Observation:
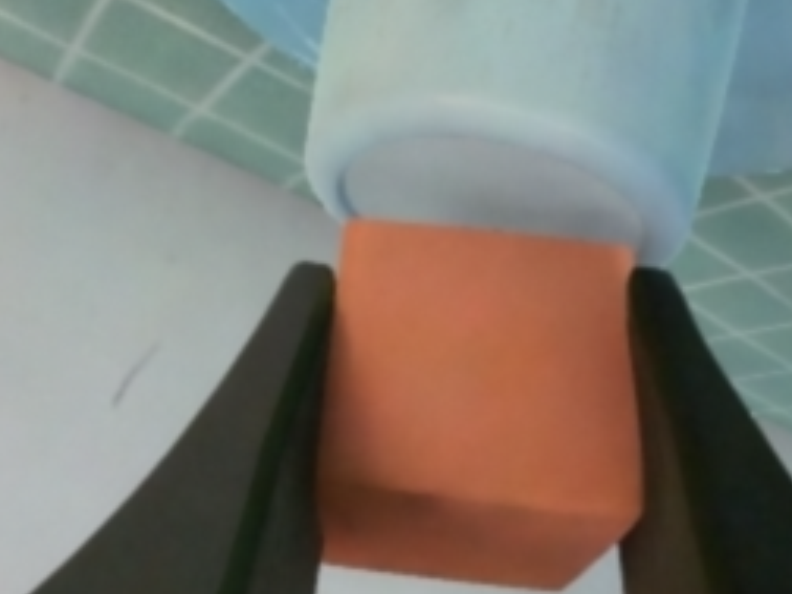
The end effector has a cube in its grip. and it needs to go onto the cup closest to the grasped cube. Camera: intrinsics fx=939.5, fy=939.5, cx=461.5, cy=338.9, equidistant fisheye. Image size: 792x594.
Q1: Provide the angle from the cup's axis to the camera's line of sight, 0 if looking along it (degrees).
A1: 64
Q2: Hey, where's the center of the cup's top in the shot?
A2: [492, 216]
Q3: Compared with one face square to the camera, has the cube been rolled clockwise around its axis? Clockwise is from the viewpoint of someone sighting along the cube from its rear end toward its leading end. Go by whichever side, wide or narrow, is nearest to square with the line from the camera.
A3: yes
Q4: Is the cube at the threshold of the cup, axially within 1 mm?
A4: no
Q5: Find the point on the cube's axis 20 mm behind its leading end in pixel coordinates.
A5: [465, 443]
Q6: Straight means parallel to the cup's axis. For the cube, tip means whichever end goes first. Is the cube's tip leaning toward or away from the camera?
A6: It's leaning away from the camera.
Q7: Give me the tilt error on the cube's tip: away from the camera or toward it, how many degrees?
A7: Away from the camera, 10°
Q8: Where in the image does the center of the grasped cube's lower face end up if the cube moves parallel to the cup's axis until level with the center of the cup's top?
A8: [493, 204]
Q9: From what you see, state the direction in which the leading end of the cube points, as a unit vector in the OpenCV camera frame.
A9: [0.04, -0.88, 0.47]
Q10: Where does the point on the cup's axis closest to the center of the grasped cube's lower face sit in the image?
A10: [471, 313]
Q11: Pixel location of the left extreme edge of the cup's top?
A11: [304, 178]
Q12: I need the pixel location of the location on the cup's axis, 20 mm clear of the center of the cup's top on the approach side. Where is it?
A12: [464, 346]
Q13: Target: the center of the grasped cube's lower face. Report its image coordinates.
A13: [471, 303]
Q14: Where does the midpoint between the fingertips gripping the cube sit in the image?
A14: [480, 320]
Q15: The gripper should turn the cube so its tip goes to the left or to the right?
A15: So the tip goes to the right.
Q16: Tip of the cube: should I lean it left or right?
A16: Right.
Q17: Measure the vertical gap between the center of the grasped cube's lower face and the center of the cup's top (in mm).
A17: 15.2
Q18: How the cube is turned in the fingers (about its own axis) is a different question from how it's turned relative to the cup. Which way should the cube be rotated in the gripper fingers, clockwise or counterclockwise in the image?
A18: Counterclockwise
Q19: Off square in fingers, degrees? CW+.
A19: +6°
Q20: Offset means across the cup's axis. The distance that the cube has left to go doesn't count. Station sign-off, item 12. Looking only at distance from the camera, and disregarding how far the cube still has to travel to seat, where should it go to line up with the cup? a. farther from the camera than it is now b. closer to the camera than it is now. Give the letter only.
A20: a
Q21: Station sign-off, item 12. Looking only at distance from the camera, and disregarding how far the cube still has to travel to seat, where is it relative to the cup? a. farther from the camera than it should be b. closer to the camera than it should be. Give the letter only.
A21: b
